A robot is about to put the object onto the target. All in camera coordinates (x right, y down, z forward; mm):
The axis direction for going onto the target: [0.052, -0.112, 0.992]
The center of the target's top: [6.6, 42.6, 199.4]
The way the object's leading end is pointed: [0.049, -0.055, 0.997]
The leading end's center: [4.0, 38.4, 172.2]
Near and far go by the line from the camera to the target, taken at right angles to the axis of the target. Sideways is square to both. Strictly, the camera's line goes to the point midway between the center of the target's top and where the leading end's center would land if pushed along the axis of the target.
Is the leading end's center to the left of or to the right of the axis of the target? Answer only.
left
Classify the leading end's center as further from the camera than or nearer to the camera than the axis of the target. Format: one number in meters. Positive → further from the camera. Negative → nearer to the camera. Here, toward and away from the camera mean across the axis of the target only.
-0.0071
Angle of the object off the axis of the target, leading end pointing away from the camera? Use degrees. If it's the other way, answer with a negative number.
3
